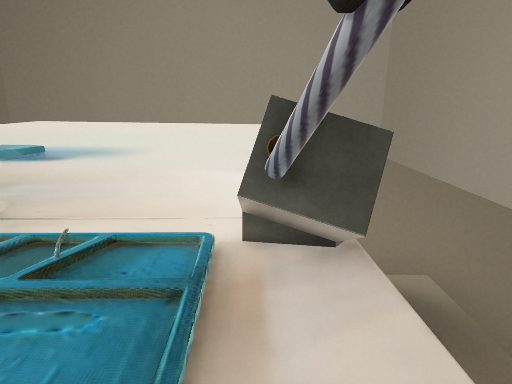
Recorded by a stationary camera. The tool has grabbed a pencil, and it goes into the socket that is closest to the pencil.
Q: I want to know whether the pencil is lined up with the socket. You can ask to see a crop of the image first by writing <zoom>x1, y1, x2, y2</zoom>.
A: <zoom>210, 120, 320, 230</zoom>
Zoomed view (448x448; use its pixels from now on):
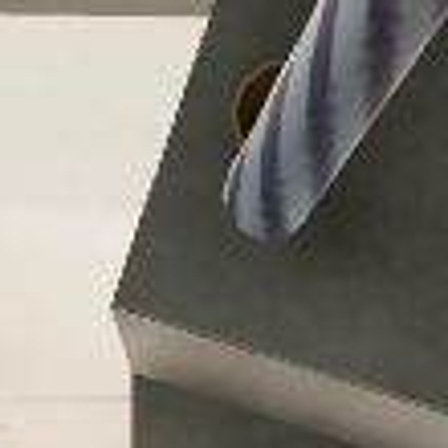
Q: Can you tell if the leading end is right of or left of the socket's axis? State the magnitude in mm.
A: 0.8 mm left
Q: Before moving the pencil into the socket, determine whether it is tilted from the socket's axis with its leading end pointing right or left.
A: Left
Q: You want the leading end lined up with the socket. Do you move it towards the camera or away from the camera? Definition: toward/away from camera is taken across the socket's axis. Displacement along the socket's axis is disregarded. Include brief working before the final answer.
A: Leading end at (264, 200), socket at (292, 115)
Gap along the axis ≈ 2.8 mm
Pushed straight in, it lands at (262, 208)
Its miss has a component of 97.3 px towards the camera
Scale that way ≈ 10.94 px/mm
Offset = 97.3 / 10.94 = 8.9 mm
Answer: Away
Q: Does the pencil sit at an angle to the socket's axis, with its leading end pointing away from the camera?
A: No
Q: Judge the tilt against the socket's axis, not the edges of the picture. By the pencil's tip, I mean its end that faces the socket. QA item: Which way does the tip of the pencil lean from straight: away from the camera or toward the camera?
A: The tip leans 12° toward the camera.
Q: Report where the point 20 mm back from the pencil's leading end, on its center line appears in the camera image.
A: (330, 91)
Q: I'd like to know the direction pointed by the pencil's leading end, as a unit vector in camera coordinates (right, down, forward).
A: [-0.19, 0.34, 0.92]
